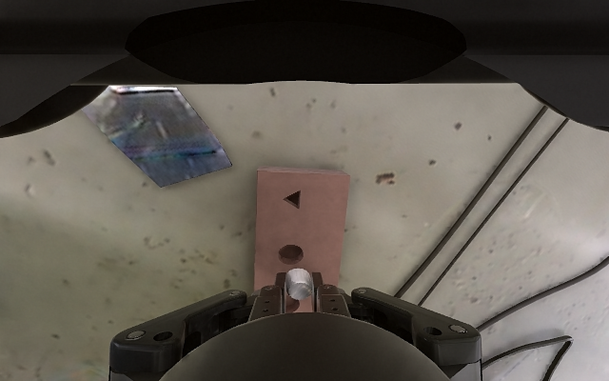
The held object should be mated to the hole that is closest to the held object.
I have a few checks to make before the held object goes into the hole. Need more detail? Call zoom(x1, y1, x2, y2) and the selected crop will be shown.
zoom(230, 230, 330, 330)
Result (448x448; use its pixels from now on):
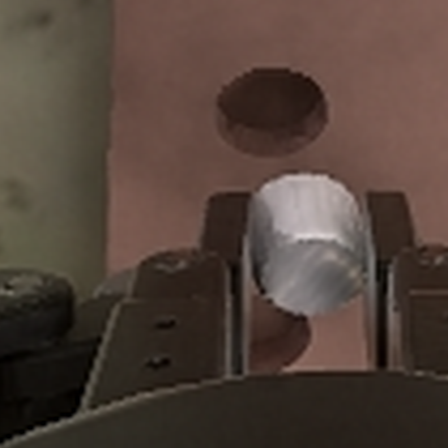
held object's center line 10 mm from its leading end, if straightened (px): (307, 255)
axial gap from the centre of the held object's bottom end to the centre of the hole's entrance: 17.1 mm
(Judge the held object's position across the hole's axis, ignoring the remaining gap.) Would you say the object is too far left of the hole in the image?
No
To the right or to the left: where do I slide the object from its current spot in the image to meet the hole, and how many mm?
To the left, 2.9 mm
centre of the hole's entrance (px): (270, 113)
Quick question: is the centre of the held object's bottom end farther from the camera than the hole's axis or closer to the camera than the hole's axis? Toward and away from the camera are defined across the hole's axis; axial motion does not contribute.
farther
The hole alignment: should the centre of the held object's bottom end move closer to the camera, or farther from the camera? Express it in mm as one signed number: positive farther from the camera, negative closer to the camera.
-10.4
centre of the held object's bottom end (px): (301, 217)
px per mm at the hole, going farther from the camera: 5.1
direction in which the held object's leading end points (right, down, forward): [-0.11, -0.18, 0.98]
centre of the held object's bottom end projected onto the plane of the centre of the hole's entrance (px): (293, 162)
